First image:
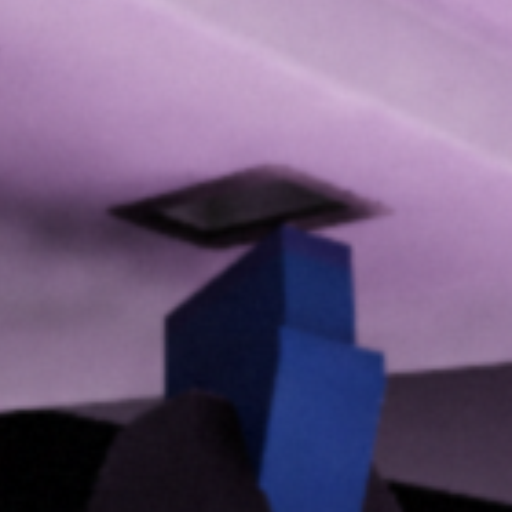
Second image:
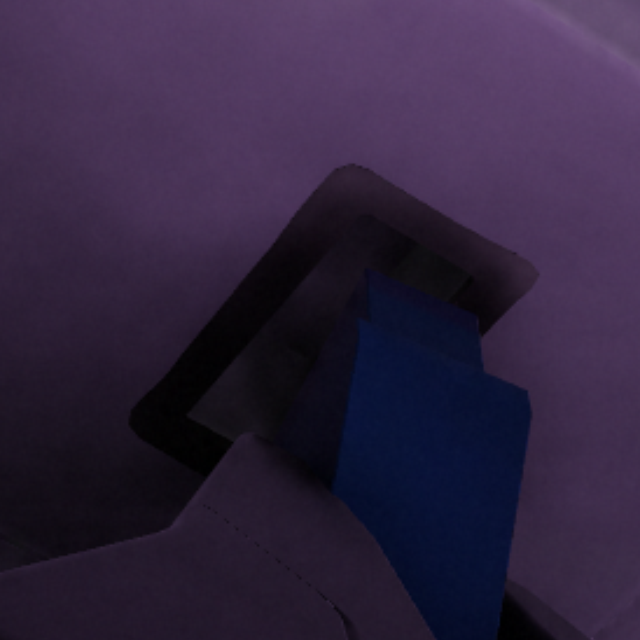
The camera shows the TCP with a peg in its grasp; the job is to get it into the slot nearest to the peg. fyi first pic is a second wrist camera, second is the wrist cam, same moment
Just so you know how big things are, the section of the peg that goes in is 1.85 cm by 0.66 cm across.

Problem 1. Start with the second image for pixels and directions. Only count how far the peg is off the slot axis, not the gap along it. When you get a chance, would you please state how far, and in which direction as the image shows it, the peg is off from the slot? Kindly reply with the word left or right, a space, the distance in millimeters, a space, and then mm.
right 2 mm

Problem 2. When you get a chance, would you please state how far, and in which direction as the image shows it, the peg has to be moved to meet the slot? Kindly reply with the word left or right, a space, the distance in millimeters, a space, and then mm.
left 2 mm

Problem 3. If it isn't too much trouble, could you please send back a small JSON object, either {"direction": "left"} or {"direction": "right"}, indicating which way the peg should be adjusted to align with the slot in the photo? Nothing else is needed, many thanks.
{"direction": "left"}

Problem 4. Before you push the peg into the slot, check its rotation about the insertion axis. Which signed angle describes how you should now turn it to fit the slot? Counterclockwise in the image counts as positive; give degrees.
-8°

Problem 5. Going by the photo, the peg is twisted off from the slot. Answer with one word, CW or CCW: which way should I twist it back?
CW

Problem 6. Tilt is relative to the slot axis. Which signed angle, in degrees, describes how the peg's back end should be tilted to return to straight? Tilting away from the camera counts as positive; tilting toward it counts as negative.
+14°

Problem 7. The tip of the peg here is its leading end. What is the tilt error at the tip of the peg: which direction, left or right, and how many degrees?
Left, 6°
